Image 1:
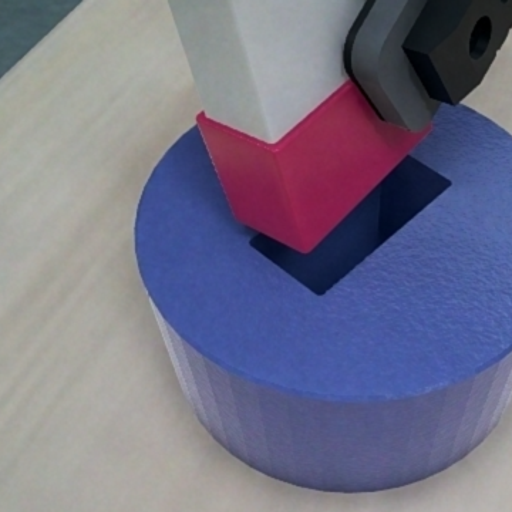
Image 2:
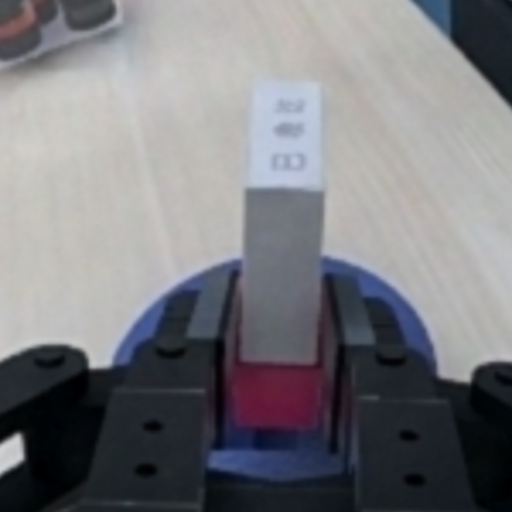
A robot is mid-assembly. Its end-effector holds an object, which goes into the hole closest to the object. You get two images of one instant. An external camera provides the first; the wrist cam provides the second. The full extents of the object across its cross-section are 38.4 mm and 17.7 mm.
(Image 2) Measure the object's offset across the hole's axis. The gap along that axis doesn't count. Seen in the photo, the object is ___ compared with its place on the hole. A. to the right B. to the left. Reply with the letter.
A
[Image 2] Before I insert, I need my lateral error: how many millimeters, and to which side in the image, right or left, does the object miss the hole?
4.2 mm, right
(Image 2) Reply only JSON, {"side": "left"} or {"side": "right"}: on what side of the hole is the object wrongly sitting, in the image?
{"side": "right"}
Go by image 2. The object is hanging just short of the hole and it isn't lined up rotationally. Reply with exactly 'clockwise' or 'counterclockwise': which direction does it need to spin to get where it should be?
clockwise
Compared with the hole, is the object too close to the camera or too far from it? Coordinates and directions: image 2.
Too close
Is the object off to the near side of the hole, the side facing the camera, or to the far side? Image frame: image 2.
near
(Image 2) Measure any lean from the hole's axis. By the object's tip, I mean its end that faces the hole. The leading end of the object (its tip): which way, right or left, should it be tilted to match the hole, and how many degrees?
Right, 11°
